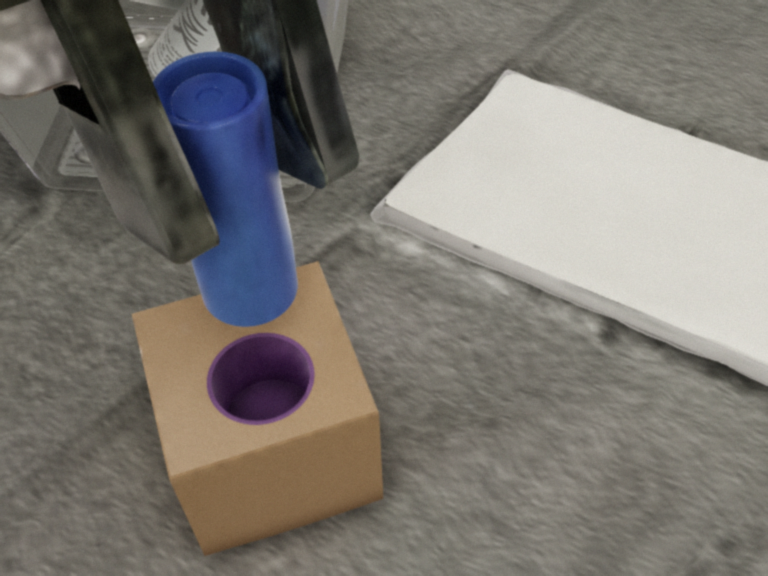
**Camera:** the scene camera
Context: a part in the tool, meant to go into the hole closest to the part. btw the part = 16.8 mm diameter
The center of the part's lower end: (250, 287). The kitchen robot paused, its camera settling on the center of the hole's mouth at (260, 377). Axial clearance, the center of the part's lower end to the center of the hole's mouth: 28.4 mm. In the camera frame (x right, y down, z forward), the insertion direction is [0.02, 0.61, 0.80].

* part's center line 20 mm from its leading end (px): (233, 210)
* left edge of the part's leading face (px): (202, 298)
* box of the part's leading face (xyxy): [202, 250, 298, 327]
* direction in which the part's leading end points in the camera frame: [0.01, 0.61, 0.80]
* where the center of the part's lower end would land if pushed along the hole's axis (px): (269, 374)
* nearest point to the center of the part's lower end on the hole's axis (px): (239, 290)
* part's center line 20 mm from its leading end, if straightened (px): (232, 210)
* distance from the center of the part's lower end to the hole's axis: 1.8 mm
